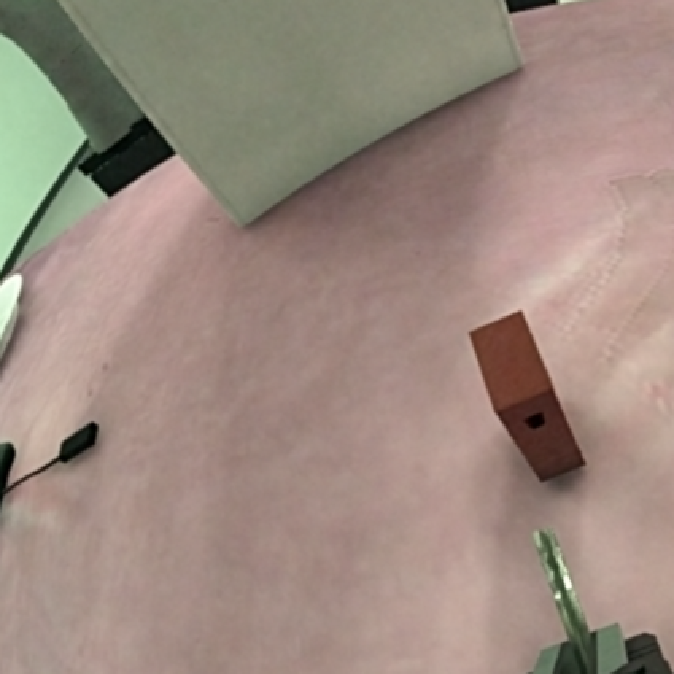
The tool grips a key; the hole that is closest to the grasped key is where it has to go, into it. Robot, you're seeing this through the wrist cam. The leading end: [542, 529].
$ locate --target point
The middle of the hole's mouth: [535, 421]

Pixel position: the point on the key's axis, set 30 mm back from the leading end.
[583, 644]
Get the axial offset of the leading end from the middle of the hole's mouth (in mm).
32 mm
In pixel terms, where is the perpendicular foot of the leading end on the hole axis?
[573, 522]
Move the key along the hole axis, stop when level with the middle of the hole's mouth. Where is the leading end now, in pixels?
[507, 426]
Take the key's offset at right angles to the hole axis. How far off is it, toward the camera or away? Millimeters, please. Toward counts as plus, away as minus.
+3 mm
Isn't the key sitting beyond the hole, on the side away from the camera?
No
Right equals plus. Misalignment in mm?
-8 mm
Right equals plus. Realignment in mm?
8 mm
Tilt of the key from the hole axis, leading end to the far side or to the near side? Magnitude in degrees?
near side, 5 degrees
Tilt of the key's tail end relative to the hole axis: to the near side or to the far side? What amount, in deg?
far side, 5 degrees
